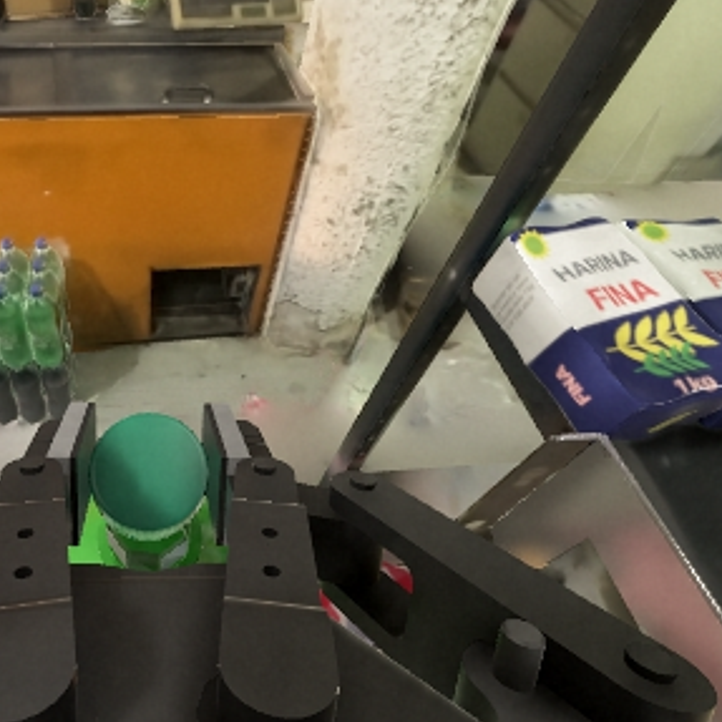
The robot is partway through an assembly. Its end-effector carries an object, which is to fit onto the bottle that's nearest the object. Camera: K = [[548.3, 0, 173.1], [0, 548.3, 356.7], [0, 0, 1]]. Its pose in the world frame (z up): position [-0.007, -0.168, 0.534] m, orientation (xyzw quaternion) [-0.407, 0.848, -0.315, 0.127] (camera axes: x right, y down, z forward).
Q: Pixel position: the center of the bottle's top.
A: x=150, y=515

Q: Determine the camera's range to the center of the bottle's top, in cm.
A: 16.7 cm

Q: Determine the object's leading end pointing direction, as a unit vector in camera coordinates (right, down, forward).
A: [-0.04, 0.39, 0.92]

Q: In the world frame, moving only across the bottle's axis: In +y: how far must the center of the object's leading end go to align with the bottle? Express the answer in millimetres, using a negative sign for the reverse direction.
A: 2

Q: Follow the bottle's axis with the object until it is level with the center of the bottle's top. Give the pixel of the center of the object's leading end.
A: x=148, y=503

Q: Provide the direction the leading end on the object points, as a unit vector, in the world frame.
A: [0.22, -0.18, -0.96]

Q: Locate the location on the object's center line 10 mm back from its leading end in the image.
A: x=149, y=473

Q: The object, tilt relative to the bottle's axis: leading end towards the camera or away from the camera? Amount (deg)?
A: 17° away

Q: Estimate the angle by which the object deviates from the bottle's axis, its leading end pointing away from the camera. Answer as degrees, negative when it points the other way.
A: 17

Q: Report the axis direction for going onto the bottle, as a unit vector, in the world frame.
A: [0.00, 0.00, -1.00]

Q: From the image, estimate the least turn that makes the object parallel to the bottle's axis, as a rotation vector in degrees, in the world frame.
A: [10, 13, 0]

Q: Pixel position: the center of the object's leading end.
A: x=149, y=480

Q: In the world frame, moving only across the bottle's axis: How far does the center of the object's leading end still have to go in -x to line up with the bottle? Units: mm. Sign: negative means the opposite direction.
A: 3

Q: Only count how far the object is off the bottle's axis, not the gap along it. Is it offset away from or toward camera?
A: Away

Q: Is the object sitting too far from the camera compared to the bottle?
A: Yes

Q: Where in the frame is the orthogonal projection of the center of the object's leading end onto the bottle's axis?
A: x=150, y=493
